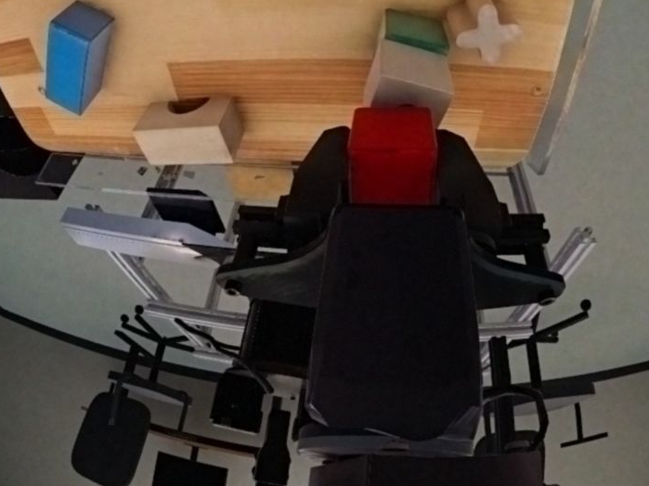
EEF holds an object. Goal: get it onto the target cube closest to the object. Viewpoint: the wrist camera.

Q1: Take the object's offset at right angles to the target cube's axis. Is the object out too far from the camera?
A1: Yes
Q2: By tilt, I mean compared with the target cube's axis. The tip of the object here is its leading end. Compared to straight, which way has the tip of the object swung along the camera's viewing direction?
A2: Away from the camera
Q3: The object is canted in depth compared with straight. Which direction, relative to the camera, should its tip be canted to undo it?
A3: Toward the camera
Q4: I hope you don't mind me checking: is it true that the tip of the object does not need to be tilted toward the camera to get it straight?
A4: No
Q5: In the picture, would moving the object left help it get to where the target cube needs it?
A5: No
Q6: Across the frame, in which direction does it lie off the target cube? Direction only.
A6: left
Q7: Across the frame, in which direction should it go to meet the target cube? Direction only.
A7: right
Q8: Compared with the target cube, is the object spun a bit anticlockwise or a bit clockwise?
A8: anticlockwise
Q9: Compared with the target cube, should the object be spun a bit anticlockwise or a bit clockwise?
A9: clockwise
